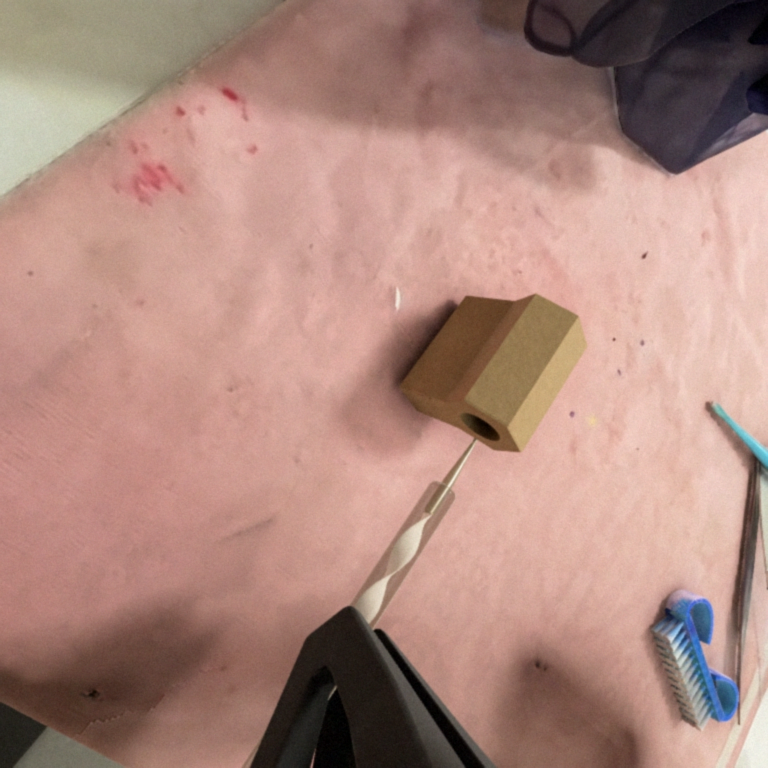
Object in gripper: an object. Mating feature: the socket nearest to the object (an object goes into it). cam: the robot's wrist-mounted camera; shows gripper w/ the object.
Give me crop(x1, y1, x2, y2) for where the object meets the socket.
crop(400, 380, 570, 550)
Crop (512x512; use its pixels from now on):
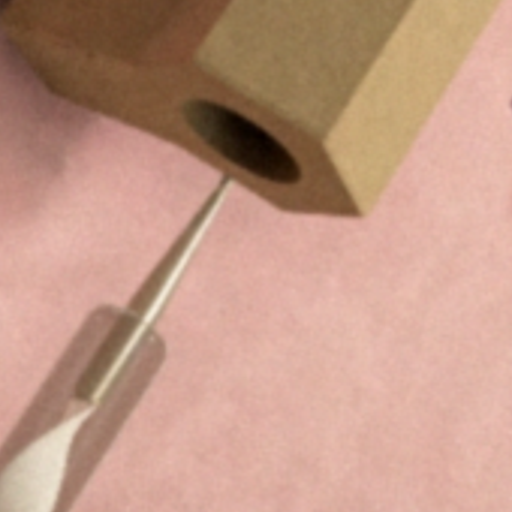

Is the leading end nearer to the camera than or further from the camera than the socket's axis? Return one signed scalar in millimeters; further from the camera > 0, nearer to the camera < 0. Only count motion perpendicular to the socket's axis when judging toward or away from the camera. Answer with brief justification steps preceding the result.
Leading end at [230, 176], socket at [240, 141]
Gap along the axis ≈ 4.9 mm
Pushed straight in, it lands at [259, 133]
Its miss has a component of 17.5 px nearer to the camera
Scale that way ≈ 3.53 px/mm
Offset = 17.5 / 3.53 = 5.0 mm
Answer: -5.0

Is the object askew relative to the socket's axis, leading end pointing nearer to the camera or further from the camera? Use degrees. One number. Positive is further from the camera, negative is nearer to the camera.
4
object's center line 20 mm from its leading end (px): [113, 356]
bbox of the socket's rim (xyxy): [181, 98, 301, 183]
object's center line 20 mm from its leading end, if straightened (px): [111, 359]
